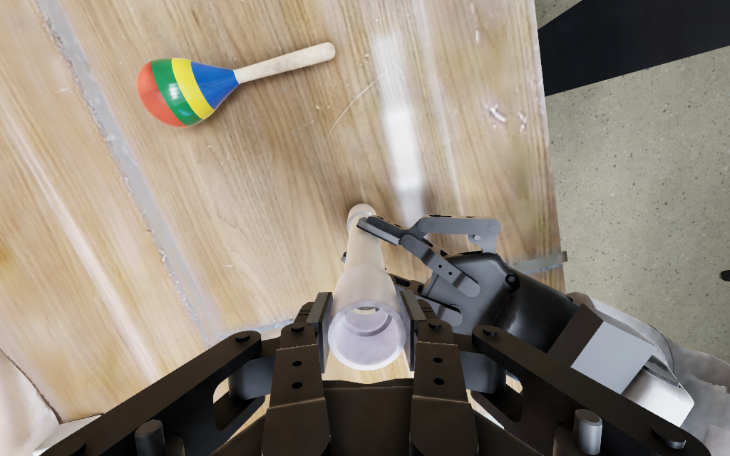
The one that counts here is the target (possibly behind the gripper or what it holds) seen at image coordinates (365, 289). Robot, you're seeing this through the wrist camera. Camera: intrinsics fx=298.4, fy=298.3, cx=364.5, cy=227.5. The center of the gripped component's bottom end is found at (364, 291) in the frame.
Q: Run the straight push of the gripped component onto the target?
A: Yes. It's lined up and straight, so push it straight on.
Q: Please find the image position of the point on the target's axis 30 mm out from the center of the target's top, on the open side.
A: (366, 318)
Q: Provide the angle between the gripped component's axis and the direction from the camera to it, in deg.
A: 25°
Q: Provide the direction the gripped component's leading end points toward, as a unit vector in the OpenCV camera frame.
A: [-0.02, -0.23, 0.97]
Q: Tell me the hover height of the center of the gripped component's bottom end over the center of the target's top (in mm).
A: 2 mm
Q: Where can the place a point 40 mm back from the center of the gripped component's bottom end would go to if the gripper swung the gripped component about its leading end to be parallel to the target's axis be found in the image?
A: (366, 334)
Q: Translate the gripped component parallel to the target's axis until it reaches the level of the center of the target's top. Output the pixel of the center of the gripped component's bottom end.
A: (364, 290)
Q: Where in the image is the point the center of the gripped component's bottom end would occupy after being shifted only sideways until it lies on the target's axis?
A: (365, 291)
